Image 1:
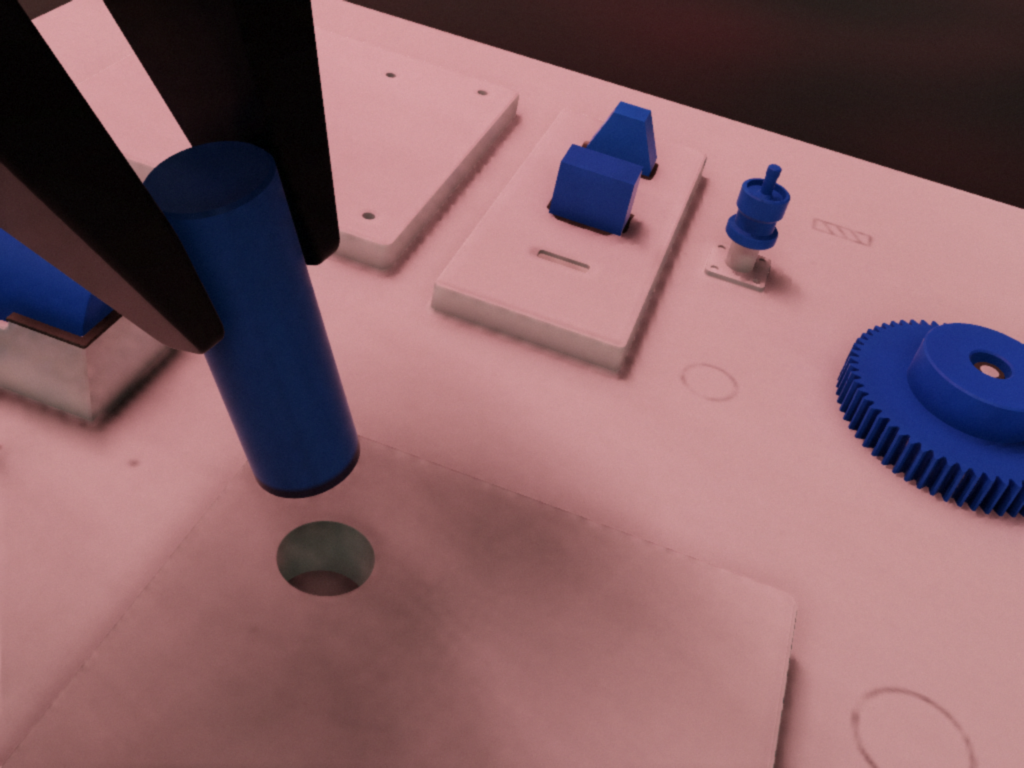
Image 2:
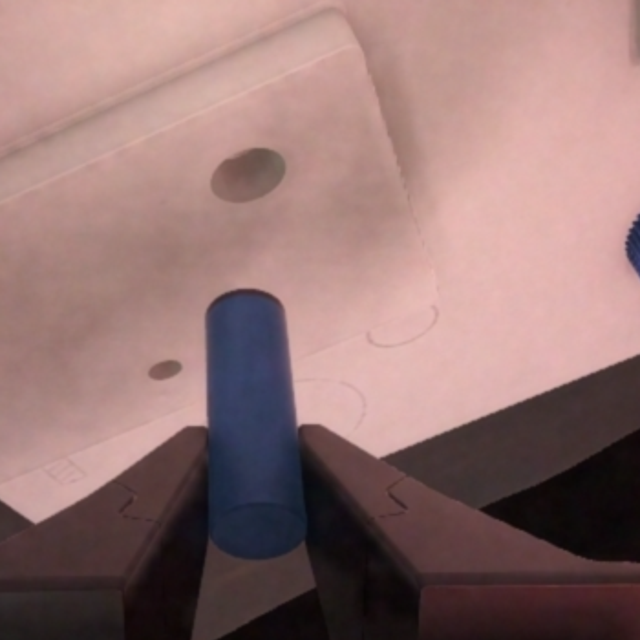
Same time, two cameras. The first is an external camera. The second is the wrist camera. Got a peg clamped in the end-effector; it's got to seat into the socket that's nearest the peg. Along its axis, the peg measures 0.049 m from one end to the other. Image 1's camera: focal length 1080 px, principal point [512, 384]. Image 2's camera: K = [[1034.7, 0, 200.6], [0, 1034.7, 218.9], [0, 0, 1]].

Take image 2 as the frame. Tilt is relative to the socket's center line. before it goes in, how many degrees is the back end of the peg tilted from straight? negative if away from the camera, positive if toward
+13°

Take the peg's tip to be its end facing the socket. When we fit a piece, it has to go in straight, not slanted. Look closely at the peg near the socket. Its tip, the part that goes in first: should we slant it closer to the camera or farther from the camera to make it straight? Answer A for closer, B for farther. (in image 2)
A

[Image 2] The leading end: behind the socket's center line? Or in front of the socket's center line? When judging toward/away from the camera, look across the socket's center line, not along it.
behind

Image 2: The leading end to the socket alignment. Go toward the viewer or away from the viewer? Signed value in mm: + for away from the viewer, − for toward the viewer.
-0.7

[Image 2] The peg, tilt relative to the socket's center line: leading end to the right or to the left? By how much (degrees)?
right, 10°
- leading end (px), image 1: [307, 458]
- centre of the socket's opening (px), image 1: [326, 556]
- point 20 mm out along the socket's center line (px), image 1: [334, 476]
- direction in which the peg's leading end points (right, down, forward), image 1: [0.10, 0.72, 0.69]
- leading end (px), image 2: [245, 315]
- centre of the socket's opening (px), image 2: [248, 176]
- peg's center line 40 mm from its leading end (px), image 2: [256, 485]
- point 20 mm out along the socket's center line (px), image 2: [275, 246]
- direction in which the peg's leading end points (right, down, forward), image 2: [-0.01, -0.64, 0.77]
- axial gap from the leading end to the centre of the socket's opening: 33.0 mm
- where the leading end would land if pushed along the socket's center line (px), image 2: [204, 195]
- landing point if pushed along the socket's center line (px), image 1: [296, 599]
